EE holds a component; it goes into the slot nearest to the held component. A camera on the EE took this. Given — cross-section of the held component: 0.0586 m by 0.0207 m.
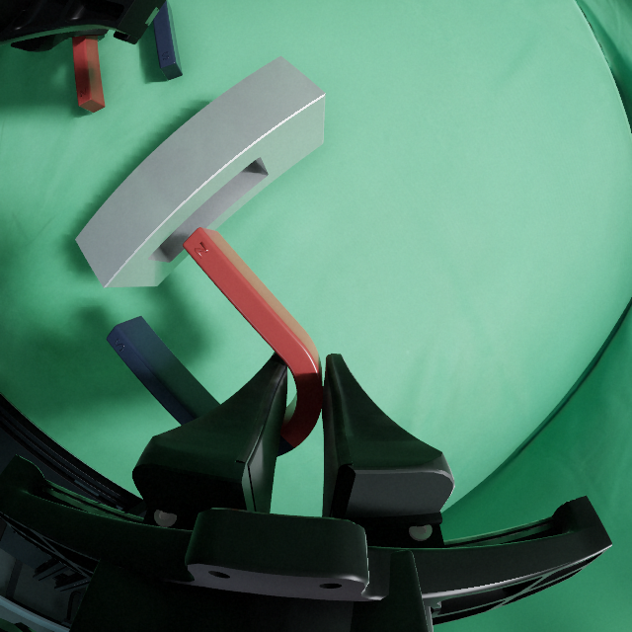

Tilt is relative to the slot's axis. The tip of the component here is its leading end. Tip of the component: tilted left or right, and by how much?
Left by 2°

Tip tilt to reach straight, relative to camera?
3° away from the camera.

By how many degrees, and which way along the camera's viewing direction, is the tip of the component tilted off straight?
3° toward the camera

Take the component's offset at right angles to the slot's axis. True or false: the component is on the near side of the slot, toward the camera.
True

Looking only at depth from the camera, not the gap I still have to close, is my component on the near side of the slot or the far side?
It's on the near side.

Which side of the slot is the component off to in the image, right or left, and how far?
Left, 33 mm

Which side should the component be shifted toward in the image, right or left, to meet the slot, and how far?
Right, 33 mm

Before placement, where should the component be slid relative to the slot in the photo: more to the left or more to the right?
It should be slid more to the right.
